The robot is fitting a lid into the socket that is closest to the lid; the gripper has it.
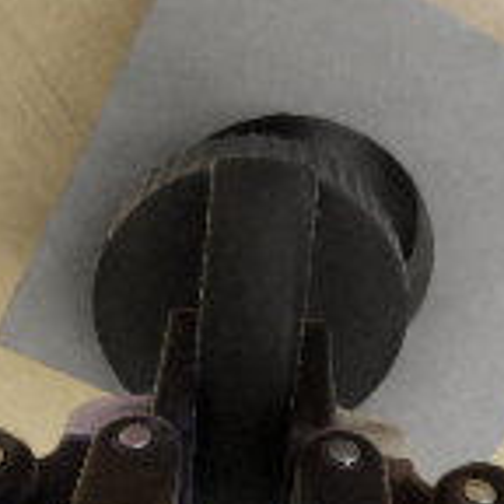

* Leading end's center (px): (255, 272)
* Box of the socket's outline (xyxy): [141, 114, 433, 384]
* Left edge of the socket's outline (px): (139, 251)
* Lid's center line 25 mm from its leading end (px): (251, 325)
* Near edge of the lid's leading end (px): (261, 131)
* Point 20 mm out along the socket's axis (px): (288, 294)
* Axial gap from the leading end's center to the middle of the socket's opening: 5.0 mm
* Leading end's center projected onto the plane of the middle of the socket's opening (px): (256, 263)
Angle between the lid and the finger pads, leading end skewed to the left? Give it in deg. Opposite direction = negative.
0
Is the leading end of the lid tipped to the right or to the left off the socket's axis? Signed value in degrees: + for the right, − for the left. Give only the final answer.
0
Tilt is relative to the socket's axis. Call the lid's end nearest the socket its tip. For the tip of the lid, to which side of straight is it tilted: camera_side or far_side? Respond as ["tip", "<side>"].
["tip", "camera_side"]
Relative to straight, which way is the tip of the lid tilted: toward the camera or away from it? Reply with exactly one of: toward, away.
toward
